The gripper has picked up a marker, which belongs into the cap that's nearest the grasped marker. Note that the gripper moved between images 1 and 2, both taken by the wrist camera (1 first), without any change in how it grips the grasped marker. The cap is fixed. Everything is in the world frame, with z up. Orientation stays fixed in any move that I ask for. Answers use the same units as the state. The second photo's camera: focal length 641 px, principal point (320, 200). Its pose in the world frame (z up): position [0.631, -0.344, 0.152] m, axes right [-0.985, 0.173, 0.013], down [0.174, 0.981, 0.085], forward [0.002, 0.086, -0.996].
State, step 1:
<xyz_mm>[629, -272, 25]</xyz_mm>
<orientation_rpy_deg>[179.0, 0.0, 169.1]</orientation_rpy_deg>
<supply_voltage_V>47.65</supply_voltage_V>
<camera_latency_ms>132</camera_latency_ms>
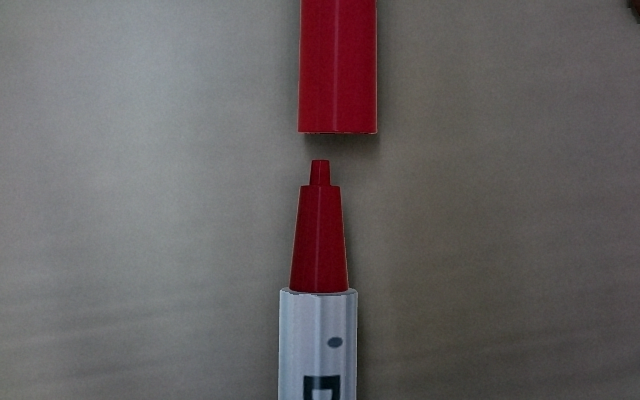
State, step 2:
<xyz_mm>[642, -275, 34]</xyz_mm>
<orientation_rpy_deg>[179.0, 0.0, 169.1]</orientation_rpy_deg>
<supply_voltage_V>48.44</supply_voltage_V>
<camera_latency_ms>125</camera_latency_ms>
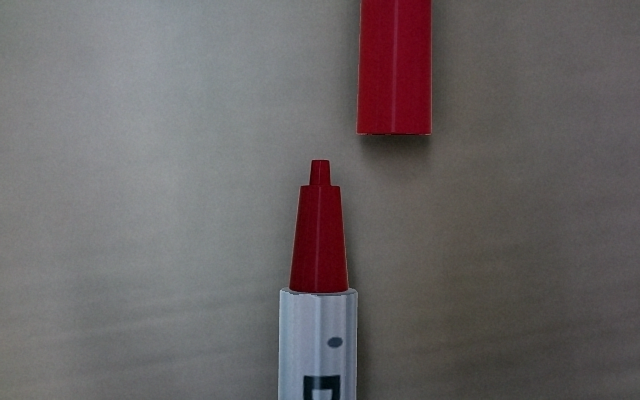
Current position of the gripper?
[642, -275, 34]
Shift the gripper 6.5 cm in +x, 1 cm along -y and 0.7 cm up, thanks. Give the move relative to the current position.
[65, -10, 7]
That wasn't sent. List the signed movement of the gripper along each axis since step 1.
[13, -3, 9]
